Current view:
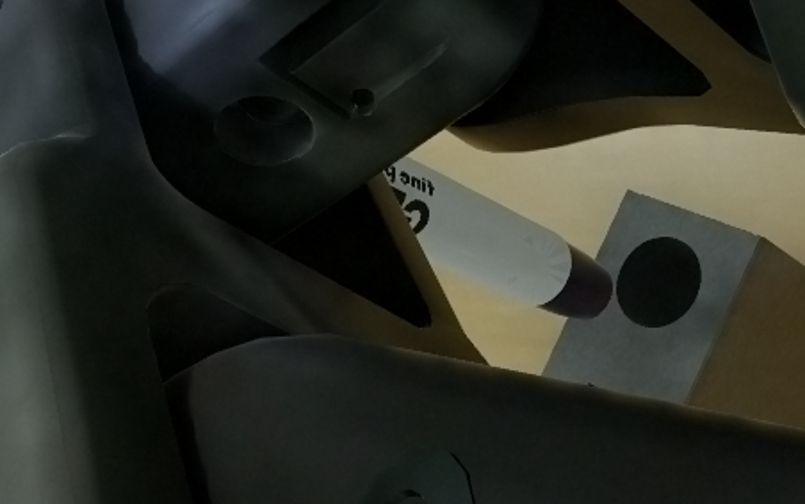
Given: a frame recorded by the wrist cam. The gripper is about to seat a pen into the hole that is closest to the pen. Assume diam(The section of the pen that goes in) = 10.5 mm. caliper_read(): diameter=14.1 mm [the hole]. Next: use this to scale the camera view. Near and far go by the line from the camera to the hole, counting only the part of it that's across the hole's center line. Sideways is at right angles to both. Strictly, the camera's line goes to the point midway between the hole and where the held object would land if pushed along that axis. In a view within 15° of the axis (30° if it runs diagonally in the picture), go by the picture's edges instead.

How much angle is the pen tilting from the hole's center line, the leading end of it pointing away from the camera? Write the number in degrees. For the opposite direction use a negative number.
0
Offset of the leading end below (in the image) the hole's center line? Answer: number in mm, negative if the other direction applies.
6.1
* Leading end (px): (594, 295)
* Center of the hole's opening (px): (657, 281)
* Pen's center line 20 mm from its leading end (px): (514, 255)
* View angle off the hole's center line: 33 deg
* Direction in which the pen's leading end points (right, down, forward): [0.63, 0.30, 0.71]
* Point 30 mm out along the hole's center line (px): (550, 219)
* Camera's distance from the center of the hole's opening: 21.3 cm
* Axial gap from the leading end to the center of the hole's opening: 16.2 mm
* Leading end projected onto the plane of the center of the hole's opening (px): (650, 324)
